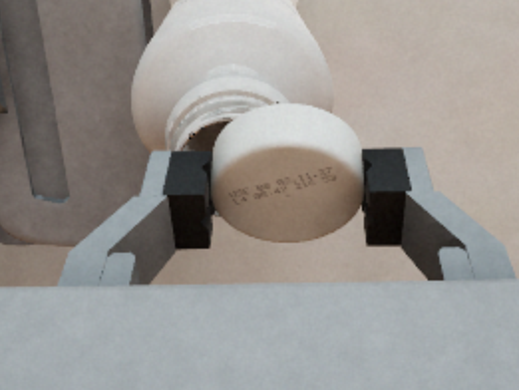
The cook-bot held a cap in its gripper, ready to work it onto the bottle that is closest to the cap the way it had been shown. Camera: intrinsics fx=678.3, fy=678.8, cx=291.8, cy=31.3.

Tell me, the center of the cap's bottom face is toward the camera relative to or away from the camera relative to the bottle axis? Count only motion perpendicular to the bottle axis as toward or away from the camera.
toward
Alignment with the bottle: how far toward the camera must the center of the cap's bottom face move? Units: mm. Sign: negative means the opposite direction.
-8.4
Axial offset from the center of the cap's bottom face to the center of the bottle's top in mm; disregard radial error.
9.9 mm
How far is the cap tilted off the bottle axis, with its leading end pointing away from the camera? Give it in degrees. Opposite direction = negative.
-15
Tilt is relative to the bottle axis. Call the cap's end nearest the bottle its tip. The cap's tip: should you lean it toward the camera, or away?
away
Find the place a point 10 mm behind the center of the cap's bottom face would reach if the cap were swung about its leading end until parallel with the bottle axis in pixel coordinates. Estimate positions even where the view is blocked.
(290, 179)
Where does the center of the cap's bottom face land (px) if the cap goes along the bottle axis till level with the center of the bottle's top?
(285, 138)
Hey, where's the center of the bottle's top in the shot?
(233, 169)
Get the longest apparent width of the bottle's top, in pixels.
121
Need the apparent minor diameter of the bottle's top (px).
103
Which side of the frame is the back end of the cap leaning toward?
Left
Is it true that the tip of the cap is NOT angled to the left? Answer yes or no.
yes
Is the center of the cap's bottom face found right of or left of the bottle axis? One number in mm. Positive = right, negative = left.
14.6
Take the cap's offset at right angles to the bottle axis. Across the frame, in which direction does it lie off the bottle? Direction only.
right
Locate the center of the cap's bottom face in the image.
(287, 158)
